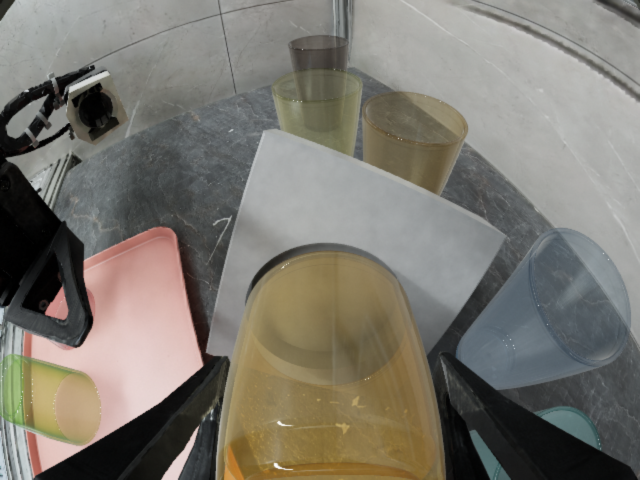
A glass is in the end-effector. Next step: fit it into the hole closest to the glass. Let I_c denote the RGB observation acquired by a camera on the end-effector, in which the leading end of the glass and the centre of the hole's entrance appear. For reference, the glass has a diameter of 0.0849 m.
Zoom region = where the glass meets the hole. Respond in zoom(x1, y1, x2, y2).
zoom(140, 130, 490, 480)
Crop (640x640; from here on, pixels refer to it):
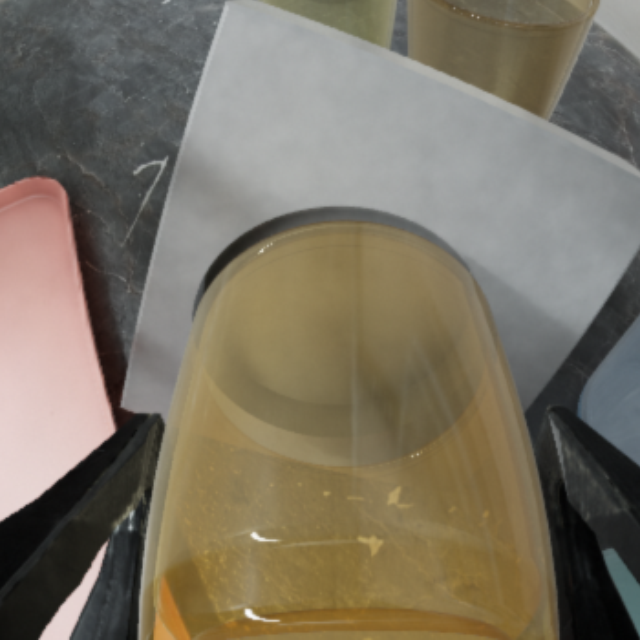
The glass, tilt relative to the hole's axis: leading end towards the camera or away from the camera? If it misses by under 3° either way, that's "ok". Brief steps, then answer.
If it were straight, the glass would be seen about 41° from end-on
It's seen about 35° from end-on
Its tail end leans 41 - 35 = 6° towards the camera, so its leading end points away from the camera
Answer: Away
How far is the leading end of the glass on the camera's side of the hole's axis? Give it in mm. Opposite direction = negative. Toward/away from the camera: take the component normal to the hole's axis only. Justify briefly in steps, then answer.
Leading end at [343, 364], hole at [338, 341]
Gap along the axis ≈ 10.1 mm
Pushed straight in, it lands at [343, 342]
Its miss has a component of 0.6 px away from the camera
Scale that way ≈ 2.66 px/mm
Offset = 0.6 / 2.66 = 0.2 mm
Answer: -0.2
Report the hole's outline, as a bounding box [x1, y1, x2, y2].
[192, 207, 484, 437]
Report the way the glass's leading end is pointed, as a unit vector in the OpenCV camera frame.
[0.01, -0.29, 0.96]
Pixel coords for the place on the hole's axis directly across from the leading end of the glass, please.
[338, 364]
